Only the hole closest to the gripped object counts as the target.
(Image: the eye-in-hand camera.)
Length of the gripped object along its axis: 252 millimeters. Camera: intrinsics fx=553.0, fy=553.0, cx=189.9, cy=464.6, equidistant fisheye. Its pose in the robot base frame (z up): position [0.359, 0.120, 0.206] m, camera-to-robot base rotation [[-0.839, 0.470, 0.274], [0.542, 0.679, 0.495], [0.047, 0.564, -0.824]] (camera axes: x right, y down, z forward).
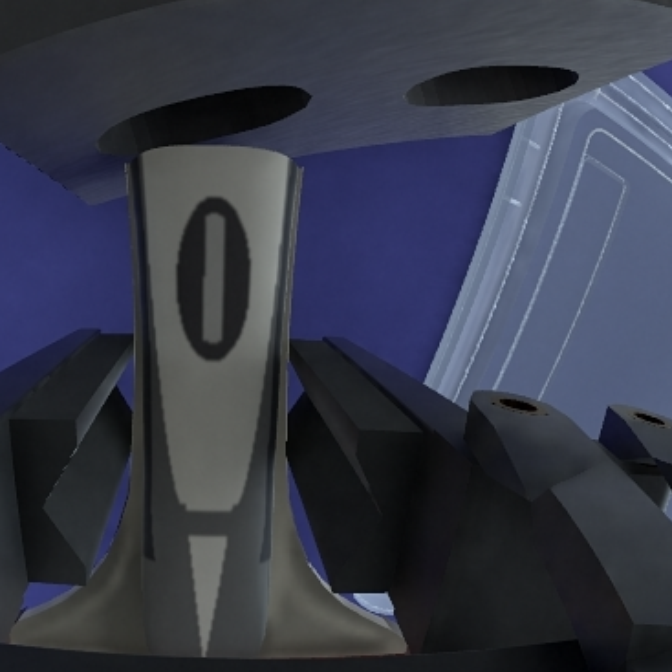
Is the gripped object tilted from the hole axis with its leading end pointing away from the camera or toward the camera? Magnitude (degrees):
away, 11 degrees
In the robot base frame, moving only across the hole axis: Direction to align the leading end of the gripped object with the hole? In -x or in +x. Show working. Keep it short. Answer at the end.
Move right ≈ 0.5 mm, along [-0.95, 0.30, 0.07]
Move away from the camera ≈ -13.3 mm, along [0.02, 0.29, -0.96]
x: 0.5 × -0.95 + -13.3 × 0.02 = -0.7 mm
Final answer: -x
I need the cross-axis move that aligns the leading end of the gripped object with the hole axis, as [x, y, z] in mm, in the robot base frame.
[-0.7, -3.8, 12.7]
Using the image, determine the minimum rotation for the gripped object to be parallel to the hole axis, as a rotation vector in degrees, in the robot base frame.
[-11, -1, 14]
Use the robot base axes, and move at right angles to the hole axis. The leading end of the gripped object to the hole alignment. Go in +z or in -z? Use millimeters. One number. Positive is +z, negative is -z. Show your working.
Move right ≈ 0.5 mm, along [-0.95, 0.30, 0.07]
Move away from the camera ≈ -13.3 mm, along [0.02, 0.29, -0.96]
z: 0.5 × 0.07 + -13.3 × -0.96 = 12.8 mm
Final answer: +12.8
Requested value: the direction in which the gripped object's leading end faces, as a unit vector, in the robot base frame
[-0.52, -0.73, -0.43]
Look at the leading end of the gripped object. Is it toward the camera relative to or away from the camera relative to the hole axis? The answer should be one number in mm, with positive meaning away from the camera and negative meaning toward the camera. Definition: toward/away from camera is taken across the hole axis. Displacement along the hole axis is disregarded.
+13.3
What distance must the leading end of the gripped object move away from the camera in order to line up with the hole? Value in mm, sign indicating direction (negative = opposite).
-13.3
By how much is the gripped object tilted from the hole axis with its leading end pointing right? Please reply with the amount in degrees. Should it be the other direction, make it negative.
+14
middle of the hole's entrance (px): (203, 121)
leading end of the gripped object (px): (214, 166)
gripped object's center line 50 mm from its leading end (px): (210, 413)
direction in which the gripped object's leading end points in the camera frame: [0.02, -0.99, -0.15]
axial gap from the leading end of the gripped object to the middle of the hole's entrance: 6.1 mm
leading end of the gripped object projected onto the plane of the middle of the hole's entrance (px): (206, 139)
